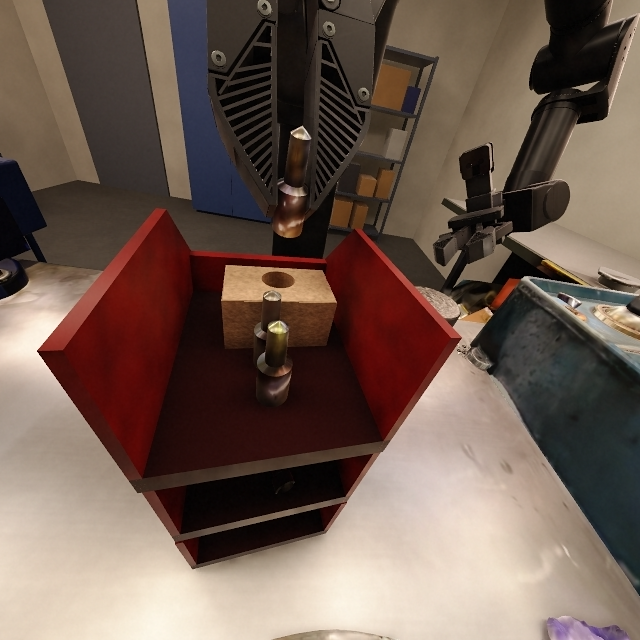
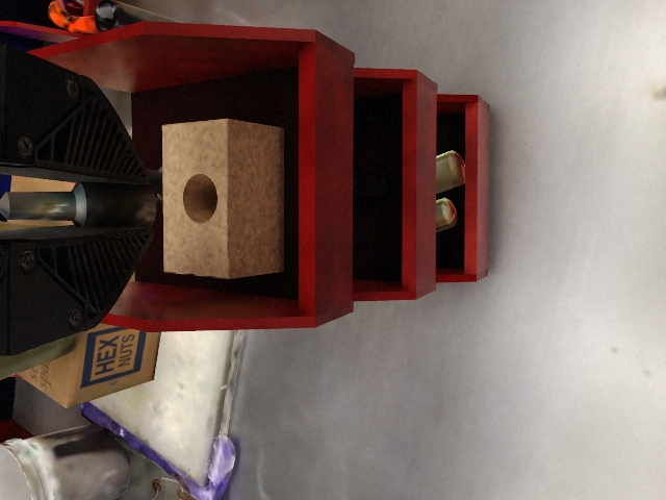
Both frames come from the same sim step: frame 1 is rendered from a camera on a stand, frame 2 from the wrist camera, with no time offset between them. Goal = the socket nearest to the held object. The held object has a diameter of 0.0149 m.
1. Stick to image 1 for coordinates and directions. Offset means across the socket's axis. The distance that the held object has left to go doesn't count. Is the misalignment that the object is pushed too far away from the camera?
Yes
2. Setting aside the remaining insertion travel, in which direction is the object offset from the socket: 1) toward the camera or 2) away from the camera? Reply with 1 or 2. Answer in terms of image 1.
2
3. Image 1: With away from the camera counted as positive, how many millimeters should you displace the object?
-4.8 mm
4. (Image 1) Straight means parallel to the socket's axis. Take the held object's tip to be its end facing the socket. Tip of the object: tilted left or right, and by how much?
Left by 2°
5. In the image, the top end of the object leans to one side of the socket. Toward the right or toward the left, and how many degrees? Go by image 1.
Toward the right, 2°
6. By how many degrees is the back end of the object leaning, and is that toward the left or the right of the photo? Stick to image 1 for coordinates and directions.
2°, toward the right.
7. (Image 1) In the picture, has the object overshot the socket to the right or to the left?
It has overshot to the right.
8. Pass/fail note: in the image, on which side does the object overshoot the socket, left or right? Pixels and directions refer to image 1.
Right
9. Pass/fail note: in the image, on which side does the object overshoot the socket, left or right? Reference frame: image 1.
Right
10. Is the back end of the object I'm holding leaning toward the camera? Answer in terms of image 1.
Yes.
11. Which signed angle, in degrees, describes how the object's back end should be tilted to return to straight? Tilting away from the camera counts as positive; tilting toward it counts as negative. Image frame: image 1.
+16°
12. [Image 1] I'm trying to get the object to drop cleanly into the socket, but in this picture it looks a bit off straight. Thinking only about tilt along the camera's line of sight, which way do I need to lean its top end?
Away from the camera
